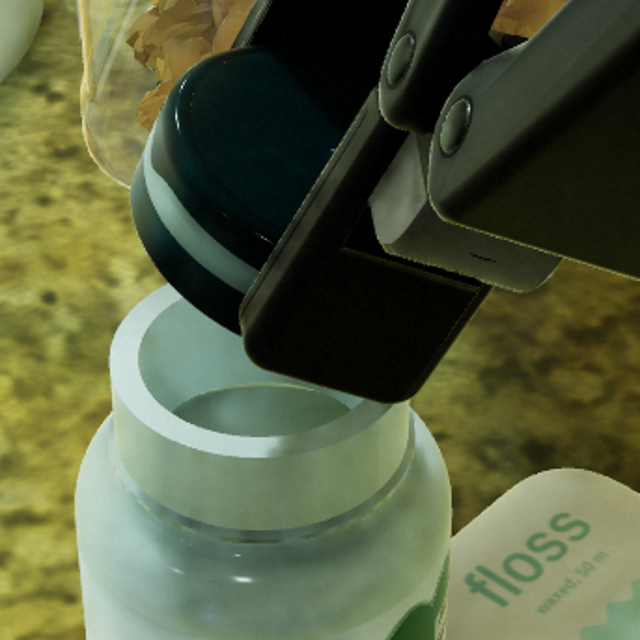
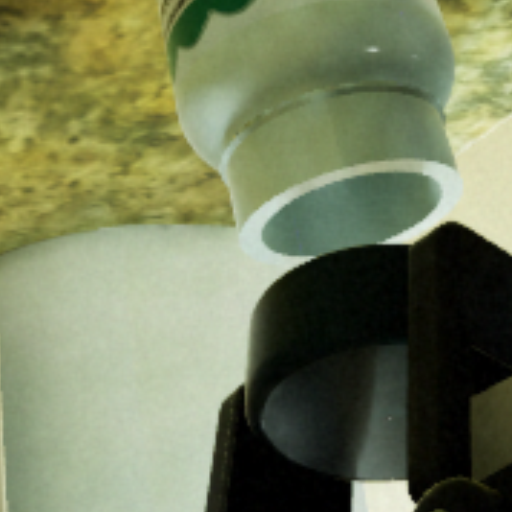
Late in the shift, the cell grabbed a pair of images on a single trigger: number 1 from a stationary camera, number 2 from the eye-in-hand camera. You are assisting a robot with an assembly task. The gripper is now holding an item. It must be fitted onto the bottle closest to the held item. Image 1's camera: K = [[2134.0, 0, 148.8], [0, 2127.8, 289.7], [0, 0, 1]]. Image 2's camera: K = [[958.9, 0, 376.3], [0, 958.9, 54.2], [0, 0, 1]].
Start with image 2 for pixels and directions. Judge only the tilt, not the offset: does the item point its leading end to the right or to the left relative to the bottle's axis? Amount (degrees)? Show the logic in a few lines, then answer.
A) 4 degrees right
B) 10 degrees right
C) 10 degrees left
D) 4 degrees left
Leading end at [384, 328]
10 mm back along its center line: [387, 388]
If it were straight, that would be at [402, 394]
The difference has a component of 12.5 px to the left
At about 6.97 px/mm, that's 12.5 / 6.97 = 1.8 mm
Its back end leans asin(1.8 / 10) = 10° that way, so its leading end points to the right
Answer: B
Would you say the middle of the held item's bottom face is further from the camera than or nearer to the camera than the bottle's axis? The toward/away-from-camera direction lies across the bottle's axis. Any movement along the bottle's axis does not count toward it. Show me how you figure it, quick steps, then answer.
Image 2: leading end at [384, 328], bottle at [353, 218]
Image 1: leading end at [289, 240], bottle at [259, 353]
Let g be the gap along the axis, d the offset away from image 2's camera, and s the offset to the right in image 2
s ≈ 0.0 mm
In image 2 it looks 17.1 mm out along the axis: 0.92 g + 0.39 d = 17.1
In image 1 it looks 3.7 mm across the axis (right is positive): -0.78 d - 0.62 s = 3.7
Solving: g = 20.6 mm, d = -4.7 mm
Answer: nearer
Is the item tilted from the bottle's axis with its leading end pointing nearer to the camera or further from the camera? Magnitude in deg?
further, 19 degrees
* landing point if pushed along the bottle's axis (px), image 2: [350, 206]
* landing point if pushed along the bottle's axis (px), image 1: [289, 368]
